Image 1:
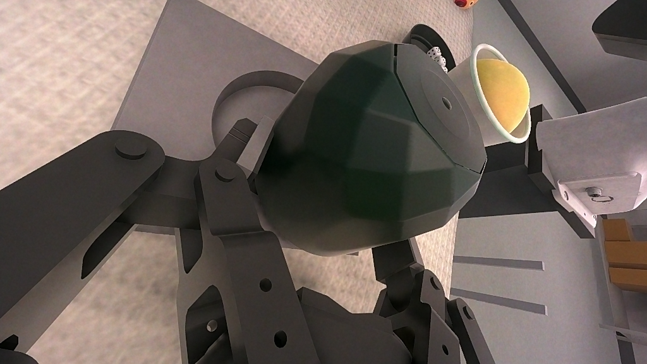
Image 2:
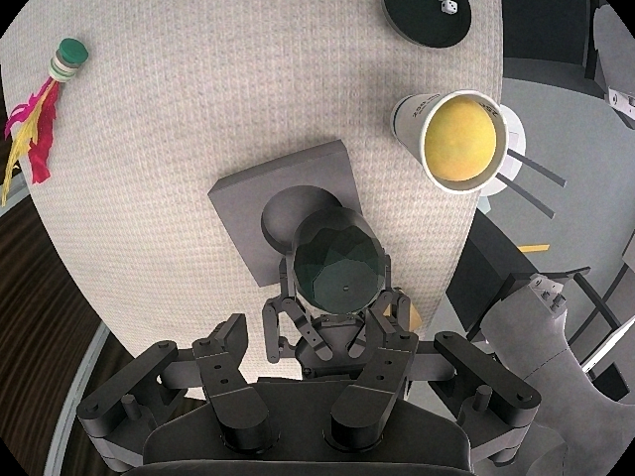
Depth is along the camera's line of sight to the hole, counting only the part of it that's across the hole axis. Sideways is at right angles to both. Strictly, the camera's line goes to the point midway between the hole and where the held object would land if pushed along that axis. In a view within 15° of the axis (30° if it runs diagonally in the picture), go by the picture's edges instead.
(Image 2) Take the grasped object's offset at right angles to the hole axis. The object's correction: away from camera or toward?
Toward the camera.
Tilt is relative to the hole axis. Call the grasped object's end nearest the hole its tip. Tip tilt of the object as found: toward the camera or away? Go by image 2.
As found, the tip is tilted 11° away from the camera.
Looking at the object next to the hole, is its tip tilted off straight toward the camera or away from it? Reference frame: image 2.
Its tip is tilted off away from the camera.
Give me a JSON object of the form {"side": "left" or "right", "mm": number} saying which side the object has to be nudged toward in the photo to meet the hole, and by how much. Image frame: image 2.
{"side": "left", "mm": 25}
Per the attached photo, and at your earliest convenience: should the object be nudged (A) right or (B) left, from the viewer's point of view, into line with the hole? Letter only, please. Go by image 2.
B
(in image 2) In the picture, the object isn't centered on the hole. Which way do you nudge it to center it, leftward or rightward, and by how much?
Leftward, 25 mm
